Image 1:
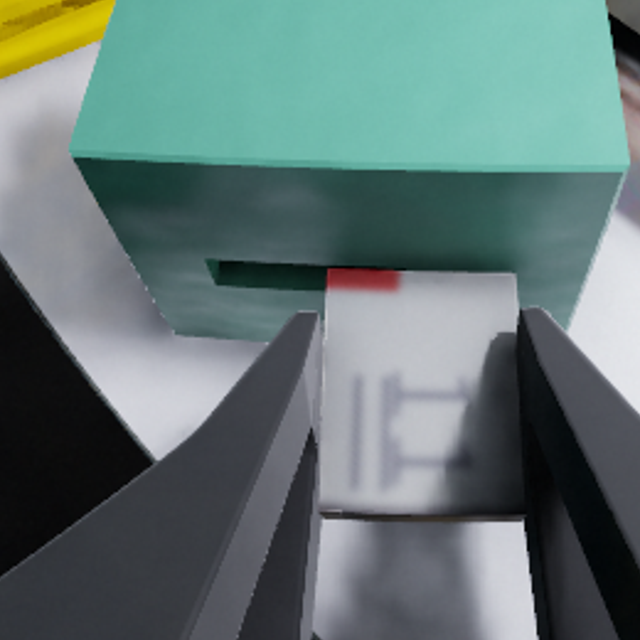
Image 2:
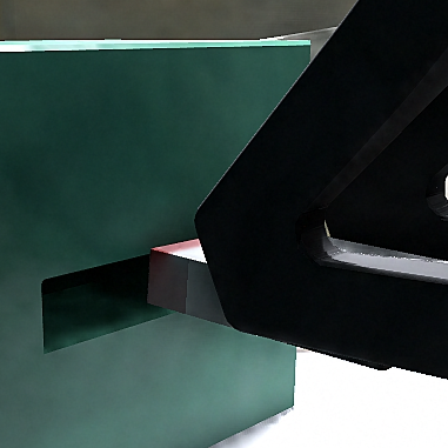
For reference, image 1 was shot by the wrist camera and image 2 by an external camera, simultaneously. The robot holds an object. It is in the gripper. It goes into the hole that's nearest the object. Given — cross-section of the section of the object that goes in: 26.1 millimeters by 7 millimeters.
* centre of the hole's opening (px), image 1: (306, 278)
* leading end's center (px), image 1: (421, 279)
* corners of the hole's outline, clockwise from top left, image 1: (203, 258), (406, 267), (407, 294), (215, 285)
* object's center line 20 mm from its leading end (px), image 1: (417, 421)
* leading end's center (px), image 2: (210, 260)
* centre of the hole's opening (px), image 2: (126, 294)
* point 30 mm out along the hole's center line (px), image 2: (339, 342)
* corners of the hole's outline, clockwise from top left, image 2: (41, 280), (198, 241), (197, 305), (43, 354)
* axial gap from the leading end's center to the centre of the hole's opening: 0.5 mm
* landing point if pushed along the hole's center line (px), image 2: (207, 260)
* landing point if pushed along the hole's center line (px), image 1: (421, 276)
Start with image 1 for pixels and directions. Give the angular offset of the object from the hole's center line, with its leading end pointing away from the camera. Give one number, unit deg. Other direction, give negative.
-3
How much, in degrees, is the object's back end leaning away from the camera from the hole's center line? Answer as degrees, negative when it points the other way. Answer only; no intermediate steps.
3
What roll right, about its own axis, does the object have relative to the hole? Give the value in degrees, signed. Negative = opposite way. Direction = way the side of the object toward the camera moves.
1
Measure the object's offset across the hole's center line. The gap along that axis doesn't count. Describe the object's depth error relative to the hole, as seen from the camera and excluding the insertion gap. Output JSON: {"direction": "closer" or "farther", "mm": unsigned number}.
{"direction": "closer", "mm": 2.8}
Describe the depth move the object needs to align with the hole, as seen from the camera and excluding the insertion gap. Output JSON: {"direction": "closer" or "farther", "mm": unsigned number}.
{"direction": "farther", "mm": 2.8}
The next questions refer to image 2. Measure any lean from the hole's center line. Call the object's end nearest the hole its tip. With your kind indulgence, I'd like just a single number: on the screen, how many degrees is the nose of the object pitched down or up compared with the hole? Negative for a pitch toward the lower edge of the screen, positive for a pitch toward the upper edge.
+3°
